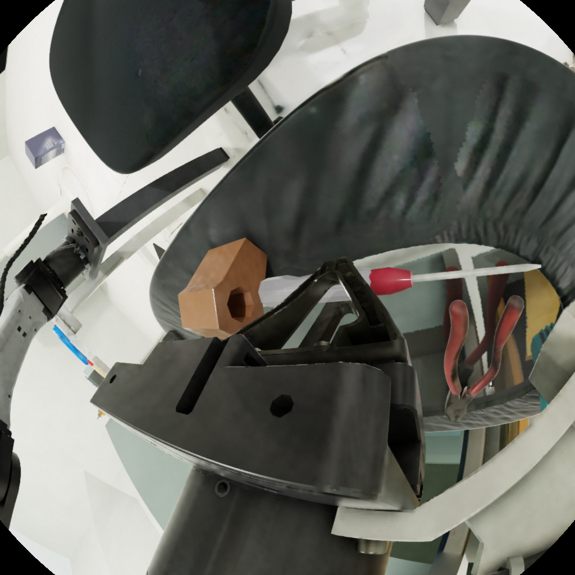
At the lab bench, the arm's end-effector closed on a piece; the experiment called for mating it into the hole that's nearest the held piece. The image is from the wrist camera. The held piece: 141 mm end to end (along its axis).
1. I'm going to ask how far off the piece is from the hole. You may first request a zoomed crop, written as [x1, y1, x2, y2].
[200, 210, 370, 380]
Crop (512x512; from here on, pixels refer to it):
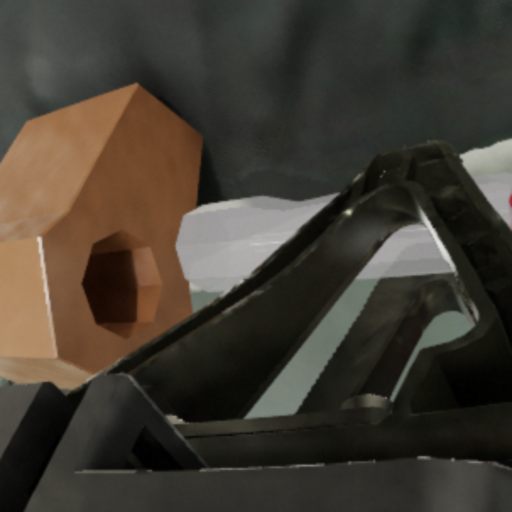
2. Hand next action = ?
Move the piece 5.6 mm down in the image. Then slide it straight in.
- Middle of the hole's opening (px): x=124, y=284
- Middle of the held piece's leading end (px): x=197, y=248
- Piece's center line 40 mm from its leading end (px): x=381, y=231
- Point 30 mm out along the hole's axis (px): x=232, y=274
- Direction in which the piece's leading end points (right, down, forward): [-0.80, 0.08, 0.59]
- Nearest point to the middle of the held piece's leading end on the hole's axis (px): x=202, y=277
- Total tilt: 1°
